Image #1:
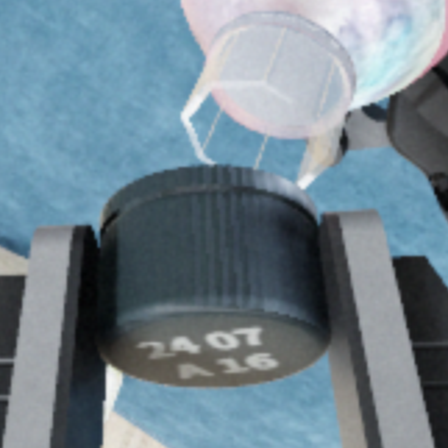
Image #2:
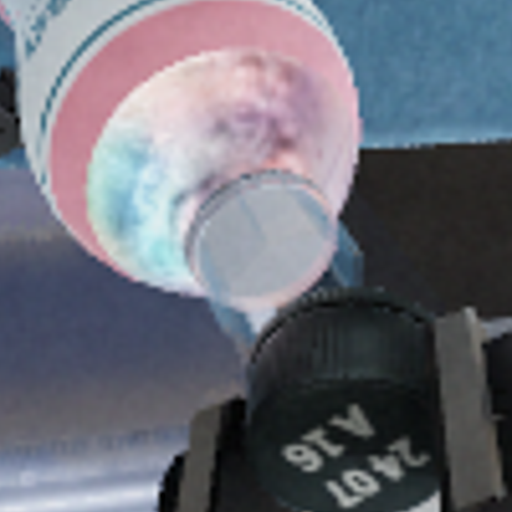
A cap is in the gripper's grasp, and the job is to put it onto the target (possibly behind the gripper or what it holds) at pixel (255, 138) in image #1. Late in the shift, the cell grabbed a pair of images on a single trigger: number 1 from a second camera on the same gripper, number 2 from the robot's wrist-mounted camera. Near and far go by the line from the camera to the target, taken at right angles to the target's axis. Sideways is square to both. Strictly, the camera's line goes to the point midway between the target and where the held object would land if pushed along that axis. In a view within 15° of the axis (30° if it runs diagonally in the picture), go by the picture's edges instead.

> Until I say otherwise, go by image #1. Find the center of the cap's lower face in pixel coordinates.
(207, 221)
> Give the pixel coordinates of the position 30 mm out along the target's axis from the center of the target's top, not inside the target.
(197, 292)
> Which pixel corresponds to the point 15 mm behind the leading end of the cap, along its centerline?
(212, 326)
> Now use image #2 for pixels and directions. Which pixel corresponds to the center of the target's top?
(293, 294)
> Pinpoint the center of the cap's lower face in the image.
(352, 368)
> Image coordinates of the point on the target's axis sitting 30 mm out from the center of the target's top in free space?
(365, 416)
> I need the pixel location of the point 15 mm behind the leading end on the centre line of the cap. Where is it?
(353, 438)
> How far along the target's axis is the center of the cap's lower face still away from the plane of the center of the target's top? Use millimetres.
19.4 mm
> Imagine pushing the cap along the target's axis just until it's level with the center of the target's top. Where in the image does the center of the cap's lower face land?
(307, 293)
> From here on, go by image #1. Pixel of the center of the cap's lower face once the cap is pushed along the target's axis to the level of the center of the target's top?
(244, 129)
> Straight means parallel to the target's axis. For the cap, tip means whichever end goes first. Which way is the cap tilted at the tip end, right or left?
Left
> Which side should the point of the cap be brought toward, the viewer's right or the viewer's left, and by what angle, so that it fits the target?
The viewer's right, 21°
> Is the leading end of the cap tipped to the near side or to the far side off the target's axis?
Near side
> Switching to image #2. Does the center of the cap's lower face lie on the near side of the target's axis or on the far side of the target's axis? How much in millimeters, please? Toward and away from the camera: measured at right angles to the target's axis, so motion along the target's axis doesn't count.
Far side, 1.3 mm
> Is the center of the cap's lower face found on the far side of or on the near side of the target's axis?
Far side
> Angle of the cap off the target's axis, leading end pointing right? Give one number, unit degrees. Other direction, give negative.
20
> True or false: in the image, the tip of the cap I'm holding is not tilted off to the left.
True
